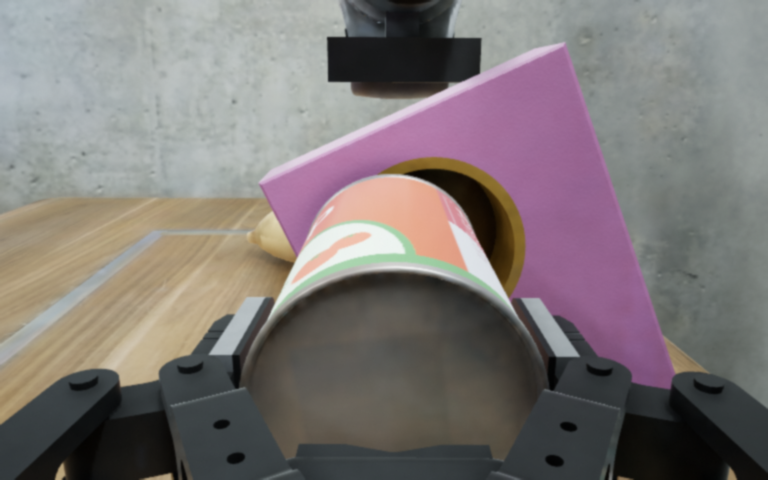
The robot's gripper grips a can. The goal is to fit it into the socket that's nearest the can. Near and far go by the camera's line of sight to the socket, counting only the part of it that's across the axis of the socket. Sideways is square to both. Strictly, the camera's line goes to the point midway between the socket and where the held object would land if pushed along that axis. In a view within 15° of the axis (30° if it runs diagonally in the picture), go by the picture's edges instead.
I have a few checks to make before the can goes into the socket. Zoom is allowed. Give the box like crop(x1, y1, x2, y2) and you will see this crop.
crop(200, 90, 590, 480)
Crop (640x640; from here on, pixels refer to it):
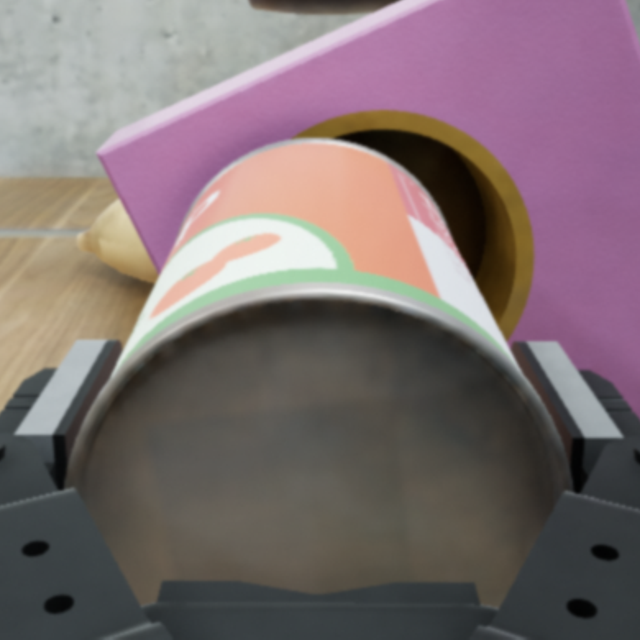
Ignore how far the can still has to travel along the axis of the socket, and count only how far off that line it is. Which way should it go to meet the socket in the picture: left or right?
Right
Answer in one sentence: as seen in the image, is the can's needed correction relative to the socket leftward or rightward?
Its needed correction is rightward.
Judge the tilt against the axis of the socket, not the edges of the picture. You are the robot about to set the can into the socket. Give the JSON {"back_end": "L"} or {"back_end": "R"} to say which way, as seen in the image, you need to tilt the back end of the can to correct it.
{"back_end": "R"}
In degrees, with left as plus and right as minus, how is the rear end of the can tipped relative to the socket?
+4°
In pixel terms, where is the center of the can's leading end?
(313, 277)
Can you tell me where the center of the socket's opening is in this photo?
(378, 268)
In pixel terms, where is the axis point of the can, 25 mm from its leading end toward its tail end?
(314, 316)
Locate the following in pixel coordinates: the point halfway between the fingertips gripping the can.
(316, 394)
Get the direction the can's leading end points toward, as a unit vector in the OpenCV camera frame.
[0.01, -0.29, 0.96]
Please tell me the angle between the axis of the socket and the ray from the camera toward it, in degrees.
19
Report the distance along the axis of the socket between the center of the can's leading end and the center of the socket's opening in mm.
5.2 mm
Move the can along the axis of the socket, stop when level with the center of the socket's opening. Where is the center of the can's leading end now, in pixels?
(312, 271)
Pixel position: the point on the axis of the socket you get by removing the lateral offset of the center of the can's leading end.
(381, 274)
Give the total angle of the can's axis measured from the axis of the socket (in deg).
4
